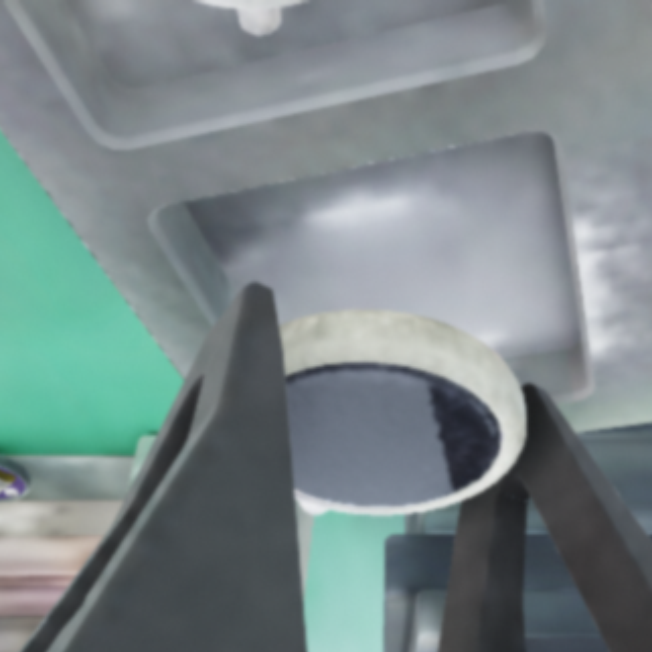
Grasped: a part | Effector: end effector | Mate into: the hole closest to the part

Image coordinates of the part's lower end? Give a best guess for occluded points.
(373, 400)
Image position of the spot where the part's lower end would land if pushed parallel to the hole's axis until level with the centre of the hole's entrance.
(374, 295)
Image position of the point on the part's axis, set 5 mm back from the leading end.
(371, 427)
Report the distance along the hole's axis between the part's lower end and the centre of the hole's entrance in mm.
21.1 mm
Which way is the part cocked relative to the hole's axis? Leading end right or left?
Right
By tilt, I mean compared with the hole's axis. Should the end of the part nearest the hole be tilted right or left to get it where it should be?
left
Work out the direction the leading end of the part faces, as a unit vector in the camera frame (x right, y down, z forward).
[0.04, -0.81, 0.59]
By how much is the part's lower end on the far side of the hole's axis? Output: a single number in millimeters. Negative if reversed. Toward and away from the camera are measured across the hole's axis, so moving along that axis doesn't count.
-5.3
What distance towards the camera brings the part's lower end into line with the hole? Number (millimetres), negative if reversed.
-5.3
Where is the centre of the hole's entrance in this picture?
(395, 316)
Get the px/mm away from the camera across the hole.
3.8
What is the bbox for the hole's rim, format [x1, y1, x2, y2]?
[141, 126, 594, 442]
